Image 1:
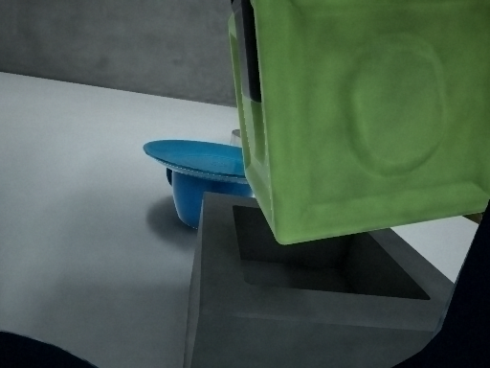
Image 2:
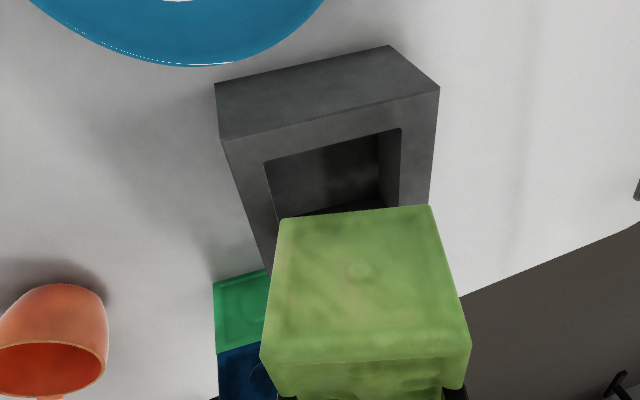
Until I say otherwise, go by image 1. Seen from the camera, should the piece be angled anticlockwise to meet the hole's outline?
No

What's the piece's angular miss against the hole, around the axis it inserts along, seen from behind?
2 degrees counterclockwise

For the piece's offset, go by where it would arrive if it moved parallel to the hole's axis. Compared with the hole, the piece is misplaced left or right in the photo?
Right

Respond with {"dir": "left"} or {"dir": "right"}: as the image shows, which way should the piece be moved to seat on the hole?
{"dir": "left"}

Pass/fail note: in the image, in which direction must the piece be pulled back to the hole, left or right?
Left

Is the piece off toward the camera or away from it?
toward

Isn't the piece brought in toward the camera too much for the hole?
Yes

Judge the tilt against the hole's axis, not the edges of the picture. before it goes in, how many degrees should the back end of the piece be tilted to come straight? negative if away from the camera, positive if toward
-6°

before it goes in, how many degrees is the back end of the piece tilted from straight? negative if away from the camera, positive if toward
+6°

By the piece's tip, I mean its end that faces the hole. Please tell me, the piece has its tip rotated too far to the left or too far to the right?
Too far to the right.

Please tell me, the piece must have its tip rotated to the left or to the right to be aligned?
To the left.

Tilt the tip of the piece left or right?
Left
